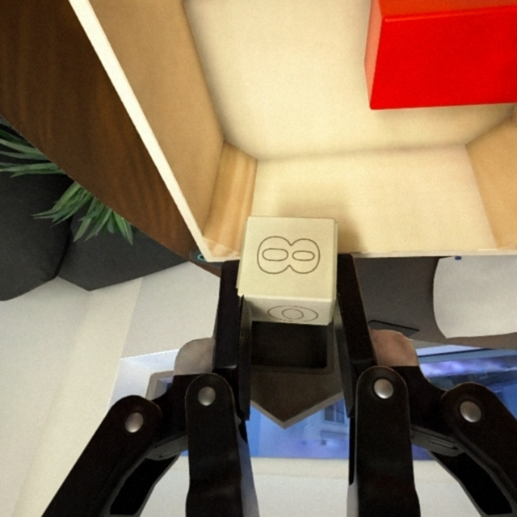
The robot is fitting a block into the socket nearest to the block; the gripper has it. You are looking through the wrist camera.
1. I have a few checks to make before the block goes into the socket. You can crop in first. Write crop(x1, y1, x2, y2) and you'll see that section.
crop(150, 190, 410, 450)
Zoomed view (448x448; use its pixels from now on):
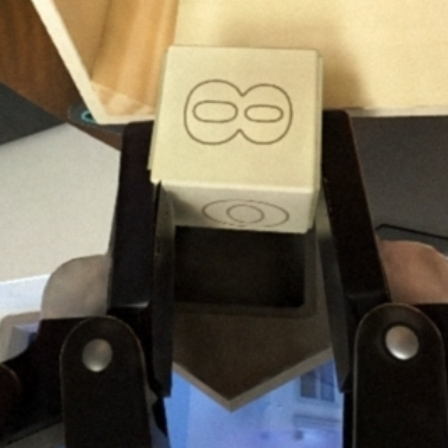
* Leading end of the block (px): [243, 167]
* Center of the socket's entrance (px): [235, 240]
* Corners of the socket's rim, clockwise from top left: [173, 180], [304, 184], [306, 309], [160, 301]
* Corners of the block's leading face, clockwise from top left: [182, 107], [314, 112], [312, 235], [169, 225]
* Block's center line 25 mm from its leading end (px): [240, 122]
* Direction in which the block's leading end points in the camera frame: [0.10, 0.41, 0.91]
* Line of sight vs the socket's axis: 22°
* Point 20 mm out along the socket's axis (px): [233, 205]
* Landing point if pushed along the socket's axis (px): [245, 211]

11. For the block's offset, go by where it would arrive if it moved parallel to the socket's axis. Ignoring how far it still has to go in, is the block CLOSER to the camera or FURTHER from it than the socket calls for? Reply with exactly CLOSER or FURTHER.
FURTHER

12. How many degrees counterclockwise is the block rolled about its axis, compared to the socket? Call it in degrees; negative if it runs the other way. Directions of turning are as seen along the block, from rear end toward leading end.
-1

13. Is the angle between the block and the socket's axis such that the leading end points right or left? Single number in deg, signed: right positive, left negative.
1

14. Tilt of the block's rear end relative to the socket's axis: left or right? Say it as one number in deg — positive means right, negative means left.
-1

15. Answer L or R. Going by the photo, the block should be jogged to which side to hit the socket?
L

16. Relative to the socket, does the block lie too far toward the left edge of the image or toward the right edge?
It lies too far toward the right edge.

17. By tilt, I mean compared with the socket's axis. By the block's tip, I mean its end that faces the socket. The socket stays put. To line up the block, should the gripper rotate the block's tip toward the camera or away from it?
Rotate the tip 9° toward the camera.
